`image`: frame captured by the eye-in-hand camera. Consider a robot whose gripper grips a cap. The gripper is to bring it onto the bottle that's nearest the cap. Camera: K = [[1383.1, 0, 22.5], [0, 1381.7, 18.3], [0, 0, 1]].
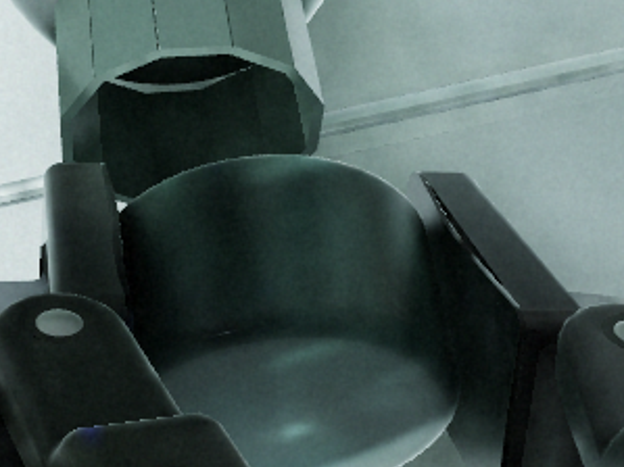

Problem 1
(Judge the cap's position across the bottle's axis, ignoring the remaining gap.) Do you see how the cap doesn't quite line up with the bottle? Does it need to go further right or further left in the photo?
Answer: It needs to go further left.
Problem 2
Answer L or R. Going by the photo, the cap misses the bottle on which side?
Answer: R
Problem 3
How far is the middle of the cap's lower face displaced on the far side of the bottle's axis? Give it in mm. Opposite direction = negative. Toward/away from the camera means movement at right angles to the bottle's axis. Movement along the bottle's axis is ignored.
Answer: 2.9
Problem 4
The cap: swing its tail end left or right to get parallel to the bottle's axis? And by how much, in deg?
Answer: Right, 1°
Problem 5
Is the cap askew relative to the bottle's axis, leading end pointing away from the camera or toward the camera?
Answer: Away
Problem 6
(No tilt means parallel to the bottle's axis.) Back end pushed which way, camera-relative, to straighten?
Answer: Away from the camera.
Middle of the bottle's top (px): (190,134)
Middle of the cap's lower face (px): (258,246)
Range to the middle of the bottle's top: 17.3 cm
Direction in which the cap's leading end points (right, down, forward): [0.00, -0.68, 0.74]
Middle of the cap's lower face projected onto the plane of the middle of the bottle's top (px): (240,142)
